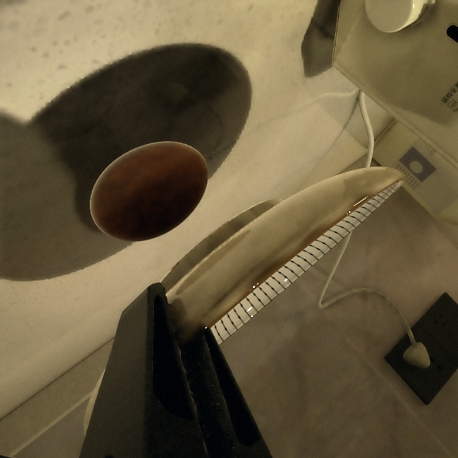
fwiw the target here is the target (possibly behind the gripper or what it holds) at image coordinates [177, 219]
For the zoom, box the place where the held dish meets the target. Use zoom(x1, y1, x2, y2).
zoom(100, 110, 330, 340)
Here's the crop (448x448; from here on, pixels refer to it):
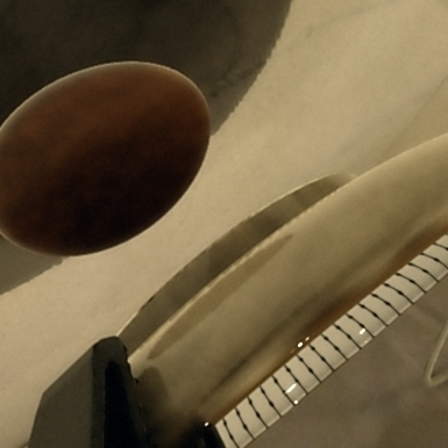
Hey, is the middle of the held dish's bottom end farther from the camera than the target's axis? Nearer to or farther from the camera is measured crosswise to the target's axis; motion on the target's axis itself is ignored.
yes
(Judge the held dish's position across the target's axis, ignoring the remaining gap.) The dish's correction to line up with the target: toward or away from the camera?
Toward
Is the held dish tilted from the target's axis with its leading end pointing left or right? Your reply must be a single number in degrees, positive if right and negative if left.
0
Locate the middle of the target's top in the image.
(151, 213)
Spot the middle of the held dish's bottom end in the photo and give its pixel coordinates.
(225, 284)
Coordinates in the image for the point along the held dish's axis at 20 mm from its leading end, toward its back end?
(275, 345)
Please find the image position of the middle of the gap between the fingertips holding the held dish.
(116, 391)
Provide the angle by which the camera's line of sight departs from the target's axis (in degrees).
72
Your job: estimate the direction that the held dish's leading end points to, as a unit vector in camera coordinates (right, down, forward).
[-0.63, -0.74, 0.22]
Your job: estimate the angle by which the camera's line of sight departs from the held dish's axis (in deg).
79
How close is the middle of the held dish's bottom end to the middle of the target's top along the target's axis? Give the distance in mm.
22 mm
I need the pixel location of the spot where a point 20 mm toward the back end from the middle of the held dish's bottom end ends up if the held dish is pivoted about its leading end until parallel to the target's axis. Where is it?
(275, 345)
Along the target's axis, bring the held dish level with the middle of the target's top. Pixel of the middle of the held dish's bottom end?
(173, 222)
